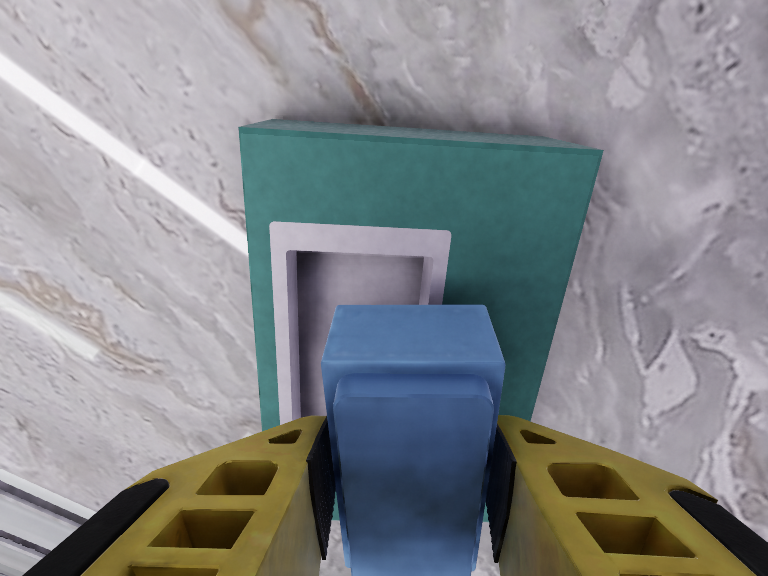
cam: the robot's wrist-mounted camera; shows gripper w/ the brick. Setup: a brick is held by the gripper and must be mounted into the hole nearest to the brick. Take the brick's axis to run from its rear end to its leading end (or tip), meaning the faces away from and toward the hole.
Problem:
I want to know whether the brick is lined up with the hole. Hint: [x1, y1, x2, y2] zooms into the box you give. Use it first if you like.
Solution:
[250, 156, 670, 576]
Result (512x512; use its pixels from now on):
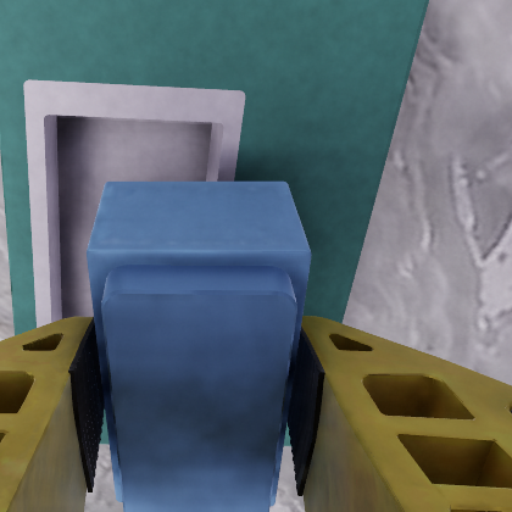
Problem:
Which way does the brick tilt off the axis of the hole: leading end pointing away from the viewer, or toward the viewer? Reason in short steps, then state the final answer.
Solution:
Leading end at x=194, y=316
20 mm back along its center line: x=196, y=405
If it were straight, that would be at x=205, y=400
The difference has a component of 5.3 px away from the viewer
At about 4.24 px/mm, that's 5.3 / 4.24 = 1.2 mm
Its rear end leans asin(1.2 / 20) = 3° that way, so its leading end points toward the viewer
Answer: Toward
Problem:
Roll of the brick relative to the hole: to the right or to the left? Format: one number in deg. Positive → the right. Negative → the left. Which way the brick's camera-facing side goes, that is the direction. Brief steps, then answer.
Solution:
Across its leading end, its midline runs from x=116, y=315 to x=273, y=317
Matched to the hole, that would run from x=116, y=310 to x=272, y=322
So it's rolled about 5° to the left
Answer: -5
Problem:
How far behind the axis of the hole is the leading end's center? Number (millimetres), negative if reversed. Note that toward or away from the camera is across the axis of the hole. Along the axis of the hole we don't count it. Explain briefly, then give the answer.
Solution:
Leading end at x=194, y=316, hole at x=128, y=261
Gap along the axis ≈ 12.5 mm
Pushed straight in, it lands at x=189, y=277
Its miss has a component of 18.6 px away from the viewer
Scale that way ≈ 3.68 px/mm
Offset = 18.6 / 3.68 = 5.1 mm
Answer: 5.1
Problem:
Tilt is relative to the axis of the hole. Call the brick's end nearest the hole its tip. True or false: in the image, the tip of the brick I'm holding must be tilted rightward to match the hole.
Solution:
False
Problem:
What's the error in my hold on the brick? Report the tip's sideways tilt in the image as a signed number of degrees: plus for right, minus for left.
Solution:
4°
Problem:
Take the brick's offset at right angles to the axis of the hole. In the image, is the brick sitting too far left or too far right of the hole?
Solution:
Right
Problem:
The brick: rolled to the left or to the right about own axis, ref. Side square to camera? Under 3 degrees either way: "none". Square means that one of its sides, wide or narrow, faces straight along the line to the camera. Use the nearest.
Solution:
none
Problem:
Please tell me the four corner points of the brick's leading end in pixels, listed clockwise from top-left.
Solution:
x=104, y=180, x=288, y=180, x=262, y=418, x=125, y=415
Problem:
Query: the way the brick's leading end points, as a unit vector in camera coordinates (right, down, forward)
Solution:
[0.04, -0.48, 0.88]
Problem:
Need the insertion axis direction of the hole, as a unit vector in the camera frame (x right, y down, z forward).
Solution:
[-0.03, -0.42, 0.91]
